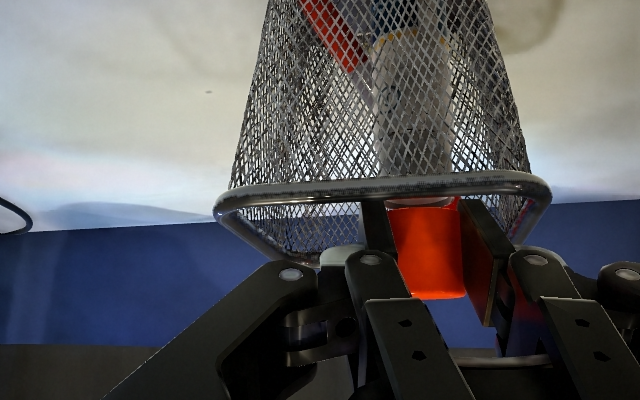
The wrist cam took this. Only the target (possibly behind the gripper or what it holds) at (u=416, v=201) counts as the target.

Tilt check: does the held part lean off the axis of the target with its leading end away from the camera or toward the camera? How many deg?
toward, 4.0°

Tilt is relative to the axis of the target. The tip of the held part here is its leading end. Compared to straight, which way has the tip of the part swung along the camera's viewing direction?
Toward the camera

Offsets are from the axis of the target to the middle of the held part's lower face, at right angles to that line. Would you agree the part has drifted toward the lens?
Yes

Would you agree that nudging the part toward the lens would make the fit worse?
Yes
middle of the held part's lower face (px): (417, 216)
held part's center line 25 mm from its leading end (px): (420, 296)
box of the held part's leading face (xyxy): [373, 206, 461, 224]
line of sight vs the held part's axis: 78.6°
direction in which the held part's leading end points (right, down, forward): [0.00, -0.97, 0.23]
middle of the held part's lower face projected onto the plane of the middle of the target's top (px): (416, 199)
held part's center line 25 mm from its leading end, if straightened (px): (420, 296)
